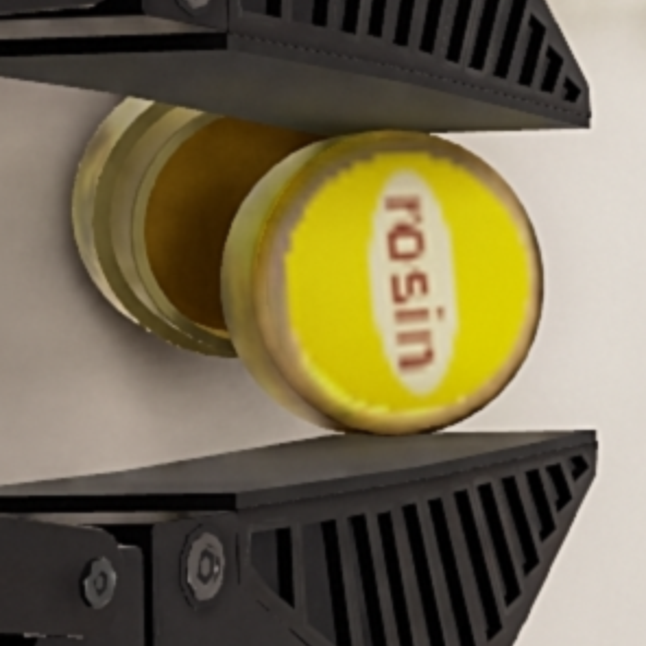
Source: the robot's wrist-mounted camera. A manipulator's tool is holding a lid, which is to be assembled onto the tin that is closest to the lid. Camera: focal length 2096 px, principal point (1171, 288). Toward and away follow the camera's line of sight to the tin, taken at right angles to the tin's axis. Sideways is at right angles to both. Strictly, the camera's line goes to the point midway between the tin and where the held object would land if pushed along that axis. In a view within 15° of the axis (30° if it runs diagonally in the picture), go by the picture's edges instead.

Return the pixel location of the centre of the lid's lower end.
(372, 284)
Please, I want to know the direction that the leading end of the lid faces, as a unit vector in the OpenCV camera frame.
[-0.73, 0.02, 0.68]
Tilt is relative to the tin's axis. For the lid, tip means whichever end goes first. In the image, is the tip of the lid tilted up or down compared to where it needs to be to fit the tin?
down
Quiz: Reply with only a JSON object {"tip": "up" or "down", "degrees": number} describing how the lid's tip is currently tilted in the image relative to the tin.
{"tip": "down", "degrees": 12.6}
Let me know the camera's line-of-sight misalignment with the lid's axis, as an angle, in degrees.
26.3
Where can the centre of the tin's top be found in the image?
(272, 226)
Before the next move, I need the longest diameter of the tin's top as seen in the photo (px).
274
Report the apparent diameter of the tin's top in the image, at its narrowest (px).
255
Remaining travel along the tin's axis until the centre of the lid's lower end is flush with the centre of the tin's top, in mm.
10.8 mm
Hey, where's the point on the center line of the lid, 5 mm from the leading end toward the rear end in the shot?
(396, 283)
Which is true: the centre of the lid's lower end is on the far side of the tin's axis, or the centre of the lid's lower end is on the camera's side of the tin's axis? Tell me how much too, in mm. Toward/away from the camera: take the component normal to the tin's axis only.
7.2 mm to the far side
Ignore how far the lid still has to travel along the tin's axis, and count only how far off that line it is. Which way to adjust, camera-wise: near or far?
Near.
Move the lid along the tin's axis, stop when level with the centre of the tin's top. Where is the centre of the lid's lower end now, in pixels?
(330, 264)
